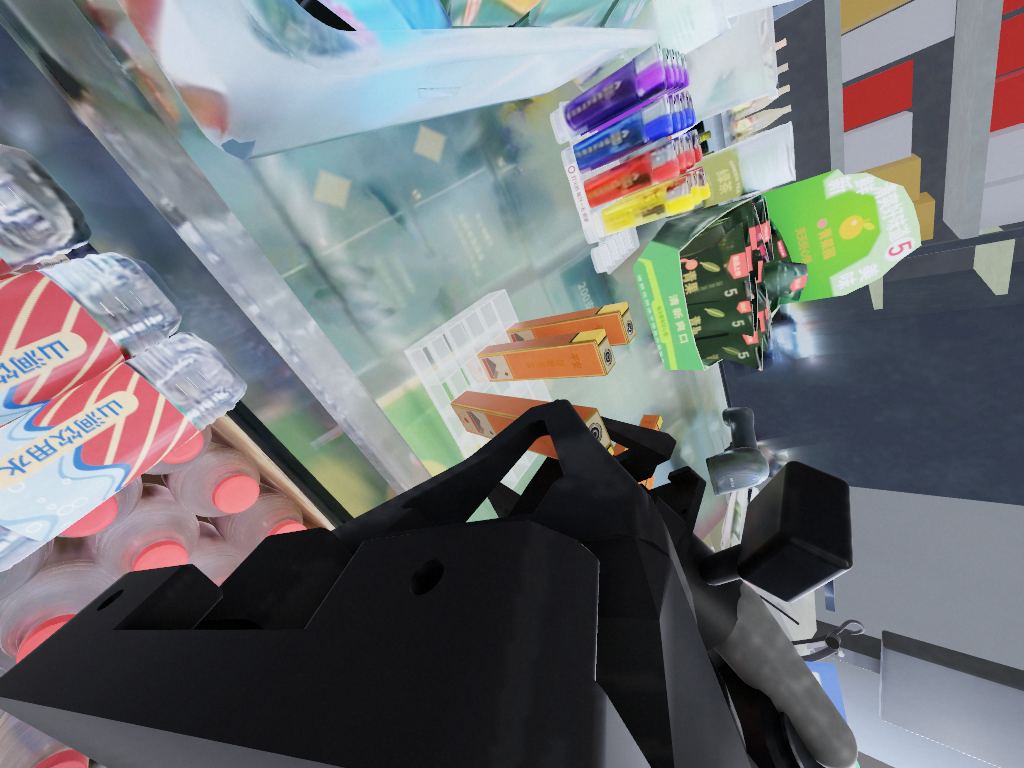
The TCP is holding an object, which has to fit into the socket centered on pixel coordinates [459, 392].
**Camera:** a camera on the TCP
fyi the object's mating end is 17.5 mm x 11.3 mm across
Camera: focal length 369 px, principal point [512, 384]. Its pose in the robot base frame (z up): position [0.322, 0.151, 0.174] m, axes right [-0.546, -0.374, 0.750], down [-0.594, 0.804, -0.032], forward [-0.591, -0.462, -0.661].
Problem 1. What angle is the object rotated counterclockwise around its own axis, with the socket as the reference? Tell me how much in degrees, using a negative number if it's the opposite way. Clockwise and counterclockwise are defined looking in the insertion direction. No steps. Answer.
1

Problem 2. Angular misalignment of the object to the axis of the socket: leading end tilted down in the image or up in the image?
up

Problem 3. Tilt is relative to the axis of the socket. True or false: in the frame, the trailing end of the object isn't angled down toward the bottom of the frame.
False

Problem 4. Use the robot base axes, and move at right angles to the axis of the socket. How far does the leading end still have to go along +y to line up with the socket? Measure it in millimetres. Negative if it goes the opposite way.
-7.6

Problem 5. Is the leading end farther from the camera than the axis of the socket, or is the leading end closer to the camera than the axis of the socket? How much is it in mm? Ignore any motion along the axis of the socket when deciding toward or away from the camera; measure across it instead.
0.2 mm closer

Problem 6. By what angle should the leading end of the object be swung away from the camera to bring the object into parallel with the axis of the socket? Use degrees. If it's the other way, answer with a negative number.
-12

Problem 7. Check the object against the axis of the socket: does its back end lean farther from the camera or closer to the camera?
closer

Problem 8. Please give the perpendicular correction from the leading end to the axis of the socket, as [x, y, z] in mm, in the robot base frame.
[5.0, -7.6, 0.0]

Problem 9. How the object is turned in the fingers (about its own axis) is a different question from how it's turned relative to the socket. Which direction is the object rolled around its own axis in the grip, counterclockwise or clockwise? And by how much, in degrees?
1° counterclockwise

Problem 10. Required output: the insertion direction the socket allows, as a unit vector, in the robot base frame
[0.00, 0.00, -1.00]
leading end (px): [466, 410]
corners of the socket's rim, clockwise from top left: [441, 384], [459, 369], [474, 400], [458, 415]
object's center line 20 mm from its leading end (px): [489, 416]
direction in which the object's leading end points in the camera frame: [-0.60, -0.05, 0.80]
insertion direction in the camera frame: [-0.75, 0.03, 0.66]
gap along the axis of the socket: 5.9 mm
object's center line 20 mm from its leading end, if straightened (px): [496, 411]
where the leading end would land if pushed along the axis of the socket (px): [458, 410]
